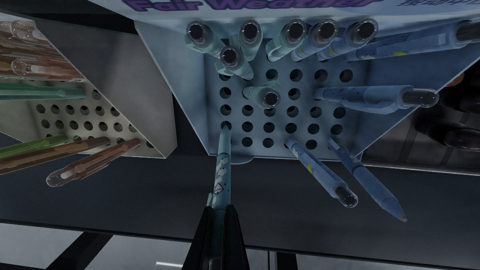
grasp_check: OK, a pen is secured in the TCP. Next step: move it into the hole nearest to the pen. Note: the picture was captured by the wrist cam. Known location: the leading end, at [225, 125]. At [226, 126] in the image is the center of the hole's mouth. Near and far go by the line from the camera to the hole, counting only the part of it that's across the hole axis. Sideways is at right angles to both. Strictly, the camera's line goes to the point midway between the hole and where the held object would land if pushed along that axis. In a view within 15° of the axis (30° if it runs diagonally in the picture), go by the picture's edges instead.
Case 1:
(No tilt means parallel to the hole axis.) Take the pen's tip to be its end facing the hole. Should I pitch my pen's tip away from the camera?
Yes.
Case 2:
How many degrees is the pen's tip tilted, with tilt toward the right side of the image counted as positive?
-13°
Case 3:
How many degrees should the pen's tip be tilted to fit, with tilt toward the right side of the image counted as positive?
13°
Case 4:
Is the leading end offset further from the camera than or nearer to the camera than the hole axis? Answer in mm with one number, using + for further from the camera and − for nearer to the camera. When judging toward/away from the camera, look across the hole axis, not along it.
-2.1
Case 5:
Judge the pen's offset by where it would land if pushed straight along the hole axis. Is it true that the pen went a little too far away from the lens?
No
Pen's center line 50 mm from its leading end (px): [223, 157]
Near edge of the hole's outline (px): [228, 121]
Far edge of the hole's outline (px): [223, 130]
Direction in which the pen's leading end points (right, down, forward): [-0.03, -0.55, 0.84]
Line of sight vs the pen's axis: 31°
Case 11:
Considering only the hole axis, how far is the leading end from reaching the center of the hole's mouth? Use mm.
Hard to tell from this far: about 0 to 8 mm. A closer look would settle it.
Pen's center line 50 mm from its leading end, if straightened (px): [214, 146]
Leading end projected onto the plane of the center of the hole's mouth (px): [226, 124]
